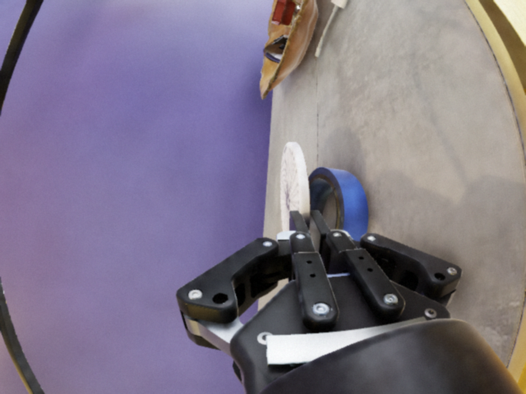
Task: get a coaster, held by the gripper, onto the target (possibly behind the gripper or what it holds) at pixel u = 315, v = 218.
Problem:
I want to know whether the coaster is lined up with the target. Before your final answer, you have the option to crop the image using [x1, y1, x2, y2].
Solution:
[210, 90, 470, 350]
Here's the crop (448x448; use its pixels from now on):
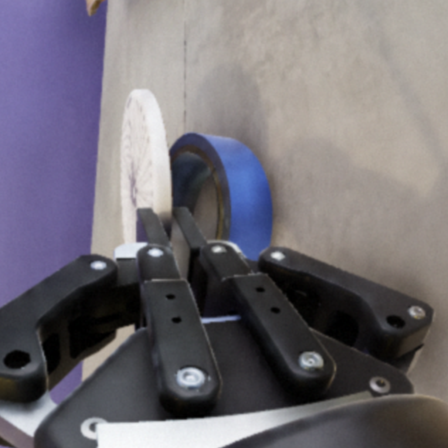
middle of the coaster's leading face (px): [148, 191]
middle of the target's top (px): [180, 220]
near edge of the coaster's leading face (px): [174, 193]
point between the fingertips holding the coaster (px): [160, 229]
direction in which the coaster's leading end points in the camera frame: [1.00, -0.03, 0.06]
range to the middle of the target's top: 22.6 cm
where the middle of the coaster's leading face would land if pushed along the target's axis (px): [186, 195]
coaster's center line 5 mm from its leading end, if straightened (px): [139, 190]

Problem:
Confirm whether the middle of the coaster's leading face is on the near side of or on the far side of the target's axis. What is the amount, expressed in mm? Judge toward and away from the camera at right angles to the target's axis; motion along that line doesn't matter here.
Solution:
near side, 4.1 mm

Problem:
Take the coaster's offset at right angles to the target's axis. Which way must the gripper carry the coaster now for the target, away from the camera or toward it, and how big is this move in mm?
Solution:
Away from the camera, 4.1 mm.

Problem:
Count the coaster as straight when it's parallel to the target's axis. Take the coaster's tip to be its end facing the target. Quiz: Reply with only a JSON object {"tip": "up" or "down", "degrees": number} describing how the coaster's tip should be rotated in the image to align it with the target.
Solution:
{"tip": "down", "degrees": 7.6}

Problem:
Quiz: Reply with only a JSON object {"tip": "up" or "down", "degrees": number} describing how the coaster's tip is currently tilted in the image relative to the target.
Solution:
{"tip": "up", "degrees": 7.6}

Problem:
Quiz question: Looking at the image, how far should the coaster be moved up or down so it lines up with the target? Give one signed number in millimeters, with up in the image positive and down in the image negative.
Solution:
-13.4 mm

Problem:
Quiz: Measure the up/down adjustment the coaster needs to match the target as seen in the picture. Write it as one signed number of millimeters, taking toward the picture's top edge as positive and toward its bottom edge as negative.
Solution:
-13.4 mm

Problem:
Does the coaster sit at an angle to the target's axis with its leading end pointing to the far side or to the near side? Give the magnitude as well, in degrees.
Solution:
near side, 11.5°

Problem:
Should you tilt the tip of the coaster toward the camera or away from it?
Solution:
away
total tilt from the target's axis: 13.8°
